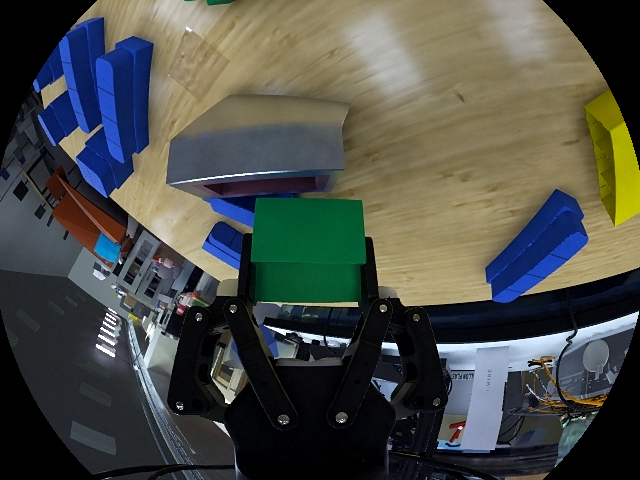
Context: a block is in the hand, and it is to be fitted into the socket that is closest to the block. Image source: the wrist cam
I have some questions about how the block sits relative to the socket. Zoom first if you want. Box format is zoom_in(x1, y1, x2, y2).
zoom_in(80, 50, 410, 380)
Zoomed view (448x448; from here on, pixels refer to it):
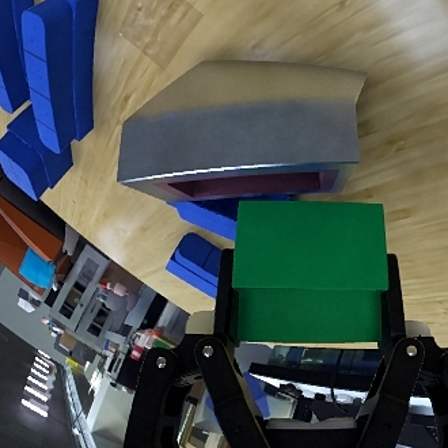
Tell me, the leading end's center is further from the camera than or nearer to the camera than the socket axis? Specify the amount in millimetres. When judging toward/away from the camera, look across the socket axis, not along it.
Hard to tell from this view: somewhere between 4 mm further and 14 mm further. I'd look again from closer, or from another side.
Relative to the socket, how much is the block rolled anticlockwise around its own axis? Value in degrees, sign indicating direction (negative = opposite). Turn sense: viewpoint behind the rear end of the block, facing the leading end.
-1.2
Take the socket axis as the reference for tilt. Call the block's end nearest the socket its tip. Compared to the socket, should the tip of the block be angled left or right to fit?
Left.
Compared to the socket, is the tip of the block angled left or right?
Right.
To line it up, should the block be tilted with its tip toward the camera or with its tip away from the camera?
Tilt it 16.1° with its tip toward the camera.
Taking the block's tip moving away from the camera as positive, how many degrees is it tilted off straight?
16.1°
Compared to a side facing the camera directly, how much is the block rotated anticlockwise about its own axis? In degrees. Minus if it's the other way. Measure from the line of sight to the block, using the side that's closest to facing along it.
-1.7
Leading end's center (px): [310, 215]
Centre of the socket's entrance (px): [248, 185]
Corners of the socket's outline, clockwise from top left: [165, 183], [324, 171], [320, 189], [192, 197]
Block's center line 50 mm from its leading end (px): [309, 323]
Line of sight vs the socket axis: 76.6 degrees
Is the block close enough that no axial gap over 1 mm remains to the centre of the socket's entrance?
No
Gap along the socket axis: 13 mm
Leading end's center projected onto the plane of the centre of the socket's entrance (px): [309, 189]
